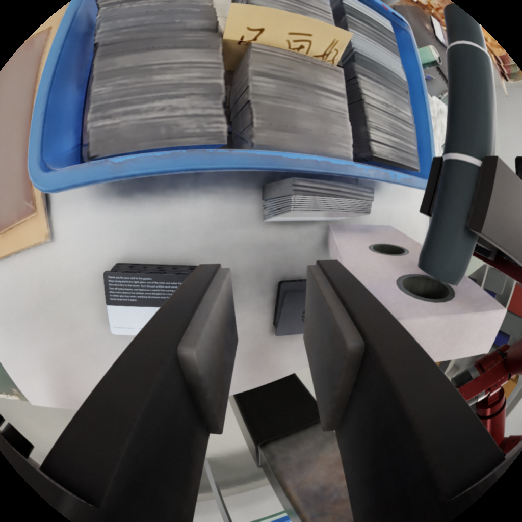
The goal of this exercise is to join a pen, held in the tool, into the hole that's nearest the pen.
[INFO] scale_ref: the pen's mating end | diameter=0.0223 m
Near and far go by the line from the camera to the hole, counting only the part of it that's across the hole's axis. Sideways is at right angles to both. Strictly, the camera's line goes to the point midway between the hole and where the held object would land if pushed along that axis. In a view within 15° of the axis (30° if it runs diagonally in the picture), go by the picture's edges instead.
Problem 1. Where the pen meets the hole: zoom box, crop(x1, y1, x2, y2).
crop(232, 80, 522, 370)
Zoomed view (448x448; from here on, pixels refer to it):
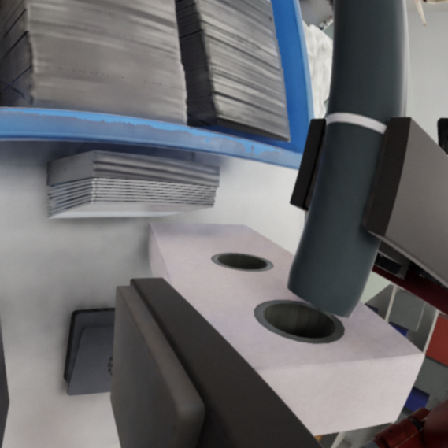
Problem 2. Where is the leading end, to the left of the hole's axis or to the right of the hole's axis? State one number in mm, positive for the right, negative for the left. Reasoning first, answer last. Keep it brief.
Leading end at (318, 300), hole at (299, 319)
Gap along the axis ≈ 7.6 mm
Pushed straight in, it lands at (313, 325)
Its miss has a component of 14.5 px to the right
Scale that way ≈ 3.21 px/mm
Offset = 14.5 / 3.21 = 4.5 mm
=> 4.5
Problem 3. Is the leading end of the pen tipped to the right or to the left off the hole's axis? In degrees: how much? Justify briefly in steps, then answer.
Leading end at (318, 300)
50 mm back along its center line: (365, 124)
If it were straight, that would be at (333, 110)
The difference has a component of 34.0 px to the right
At about 3.48 px/mm, that's 34.0 / 3.48 = 9.8 mm
Its back end leans asin(9.8 / 50) = 11° that way, so its leading end points to the left
=> 11° left
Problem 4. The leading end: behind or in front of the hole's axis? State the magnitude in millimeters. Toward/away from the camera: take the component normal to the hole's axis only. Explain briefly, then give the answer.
Leading end at (318, 300), hole at (299, 319)
Gap along the axis ≈ 7.6 mm
Pushed straight in, it lands at (313, 325)
Its miss has a component of 3.3 px toward the viewer
Scale that way ≈ 1.35 px/mm
Offset = 3.3 / 1.35 = 2.4 mm
=> 2.4 mm in front
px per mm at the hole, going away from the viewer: 1.3
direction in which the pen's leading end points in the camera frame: [-0.19, 0.92, 0.35]
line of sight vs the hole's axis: 68°
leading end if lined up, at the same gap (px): (304, 294)
